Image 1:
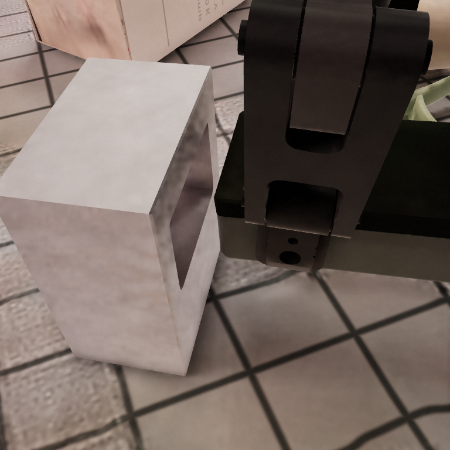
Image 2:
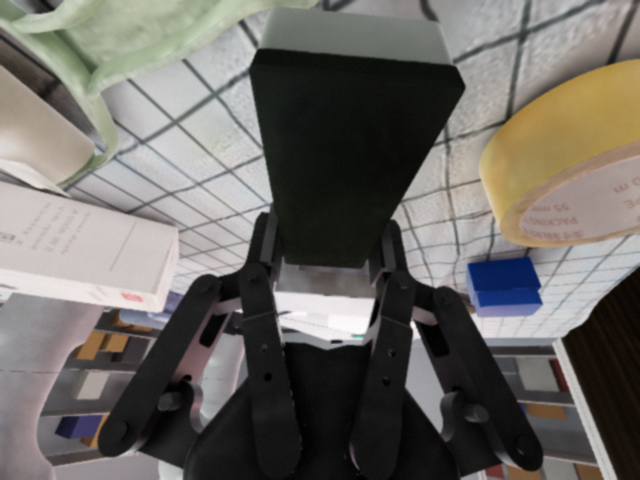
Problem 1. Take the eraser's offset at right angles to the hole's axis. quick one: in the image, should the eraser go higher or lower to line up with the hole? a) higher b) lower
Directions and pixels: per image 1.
b
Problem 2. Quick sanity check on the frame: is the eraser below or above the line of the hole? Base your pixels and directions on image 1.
Above
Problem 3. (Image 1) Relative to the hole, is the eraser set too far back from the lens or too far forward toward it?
Too far back from the lens, 3.7 mm.
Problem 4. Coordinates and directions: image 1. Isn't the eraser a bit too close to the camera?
No
